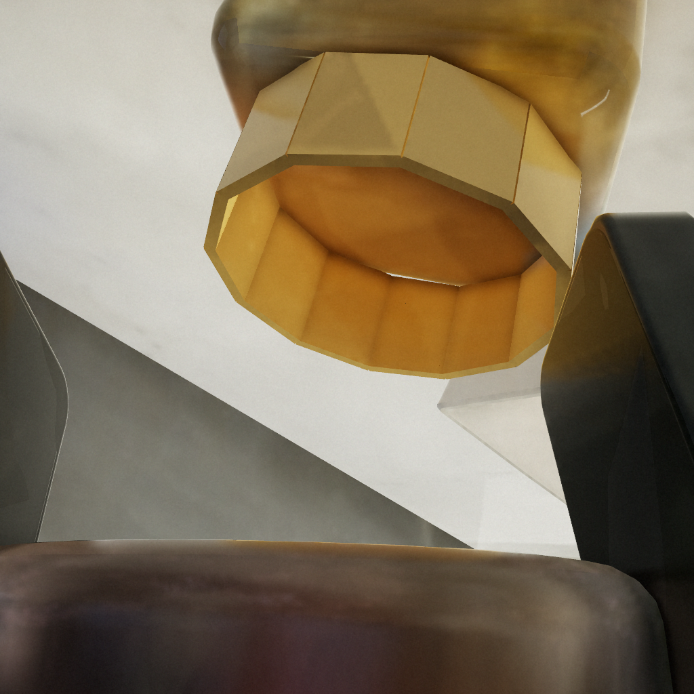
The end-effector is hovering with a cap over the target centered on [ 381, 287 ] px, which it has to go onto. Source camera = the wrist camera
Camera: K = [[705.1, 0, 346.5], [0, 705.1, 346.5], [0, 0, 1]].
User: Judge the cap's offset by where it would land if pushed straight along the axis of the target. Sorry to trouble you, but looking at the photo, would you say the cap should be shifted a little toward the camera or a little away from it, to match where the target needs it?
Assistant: away
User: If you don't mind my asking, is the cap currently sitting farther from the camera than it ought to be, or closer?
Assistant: closer
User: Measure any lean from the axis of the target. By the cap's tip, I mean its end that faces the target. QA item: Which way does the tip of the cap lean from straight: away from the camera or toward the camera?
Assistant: The tip leans 6.9° toward the camera.
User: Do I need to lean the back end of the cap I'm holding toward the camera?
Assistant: Yes.
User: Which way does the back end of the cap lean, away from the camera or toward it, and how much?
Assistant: Away from the camera, 6.9 degrees.
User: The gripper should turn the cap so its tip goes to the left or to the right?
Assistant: So the tip goes to the right.
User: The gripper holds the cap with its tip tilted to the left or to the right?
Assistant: The tip is tilted to the left.
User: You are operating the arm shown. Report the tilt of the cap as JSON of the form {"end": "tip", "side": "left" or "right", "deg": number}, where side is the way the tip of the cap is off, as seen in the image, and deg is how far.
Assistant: {"end": "tip", "side": "left", "deg": 13.0}
